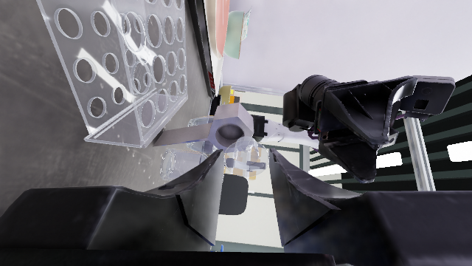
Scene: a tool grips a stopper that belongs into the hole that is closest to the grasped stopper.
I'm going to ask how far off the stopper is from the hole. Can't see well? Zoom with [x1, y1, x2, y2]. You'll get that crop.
[200, 100, 310, 210]
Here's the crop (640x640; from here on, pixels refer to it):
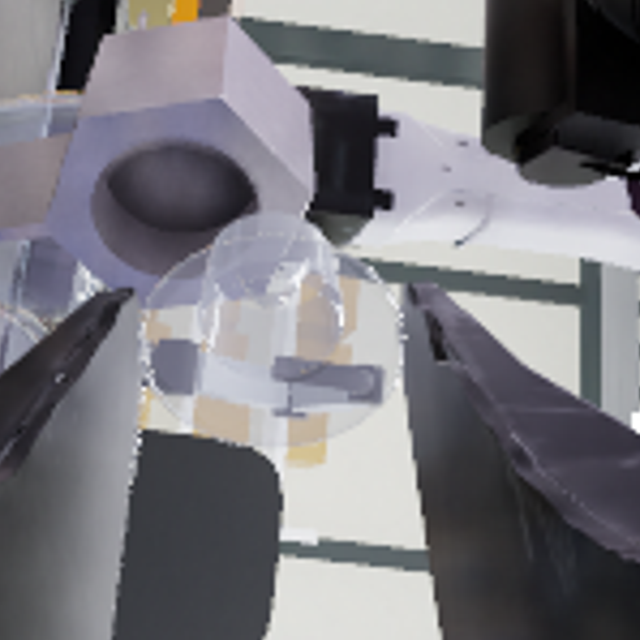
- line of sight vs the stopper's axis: 37°
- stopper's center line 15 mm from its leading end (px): (271, 323)
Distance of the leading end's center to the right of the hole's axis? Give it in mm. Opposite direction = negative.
16.0
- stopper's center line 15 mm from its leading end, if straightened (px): (270, 323)
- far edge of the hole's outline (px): (172, 279)
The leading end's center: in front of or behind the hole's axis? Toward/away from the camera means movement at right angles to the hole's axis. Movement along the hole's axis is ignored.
behind
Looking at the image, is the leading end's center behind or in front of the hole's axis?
behind
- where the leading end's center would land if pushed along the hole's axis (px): (270, 243)
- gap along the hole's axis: 5.3 mm
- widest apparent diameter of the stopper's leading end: 125 px
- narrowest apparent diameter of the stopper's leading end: 99 px
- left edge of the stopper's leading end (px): (208, 258)
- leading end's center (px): (270, 262)
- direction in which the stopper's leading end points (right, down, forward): [0.04, -0.55, 0.83]
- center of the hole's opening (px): (175, 212)
